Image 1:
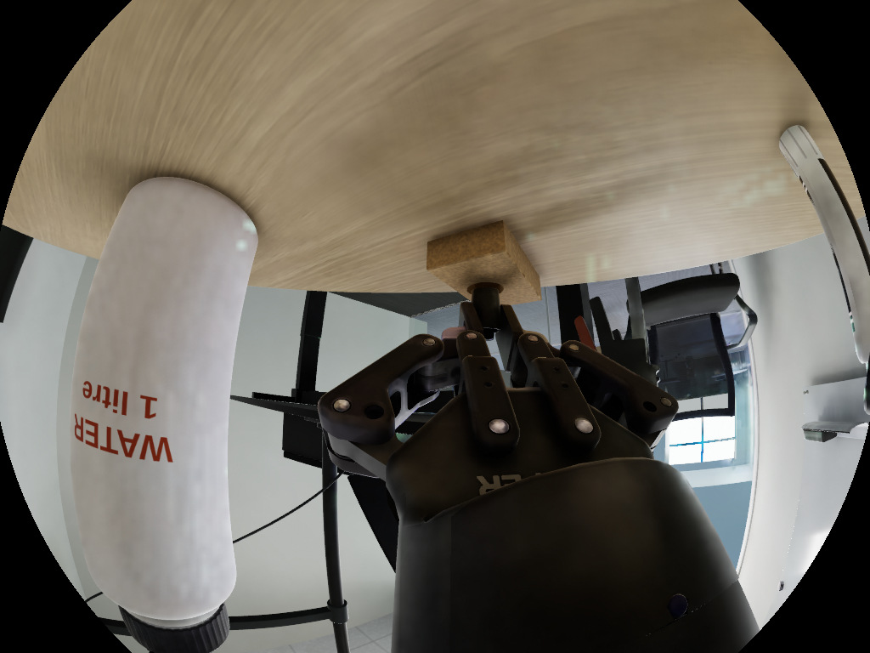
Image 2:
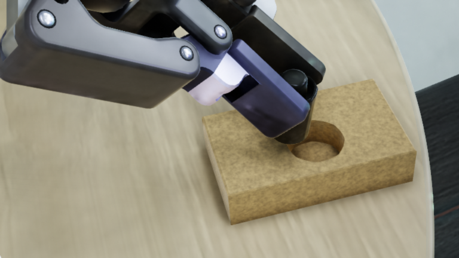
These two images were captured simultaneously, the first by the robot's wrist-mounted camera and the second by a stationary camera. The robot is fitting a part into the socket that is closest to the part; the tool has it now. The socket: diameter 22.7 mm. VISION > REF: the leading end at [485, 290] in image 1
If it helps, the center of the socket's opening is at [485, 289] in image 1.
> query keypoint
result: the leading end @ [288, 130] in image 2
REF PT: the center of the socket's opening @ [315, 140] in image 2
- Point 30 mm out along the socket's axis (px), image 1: [486, 337]
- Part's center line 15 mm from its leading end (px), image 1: [485, 316]
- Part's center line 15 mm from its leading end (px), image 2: [291, 103]
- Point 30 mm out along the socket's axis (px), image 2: [315, 83]
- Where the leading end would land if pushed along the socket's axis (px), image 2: [289, 139]
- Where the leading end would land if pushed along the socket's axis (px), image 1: [485, 282]
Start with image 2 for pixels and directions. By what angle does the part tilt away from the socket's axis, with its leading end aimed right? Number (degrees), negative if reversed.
-5
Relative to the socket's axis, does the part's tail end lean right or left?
Right
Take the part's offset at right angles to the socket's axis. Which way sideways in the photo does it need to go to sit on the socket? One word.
right
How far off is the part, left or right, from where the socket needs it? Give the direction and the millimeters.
10.3 mm left
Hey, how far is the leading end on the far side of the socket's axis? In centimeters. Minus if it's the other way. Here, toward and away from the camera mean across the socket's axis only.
0.09
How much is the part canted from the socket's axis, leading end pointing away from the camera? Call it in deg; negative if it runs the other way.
2
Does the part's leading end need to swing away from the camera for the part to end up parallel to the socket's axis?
No
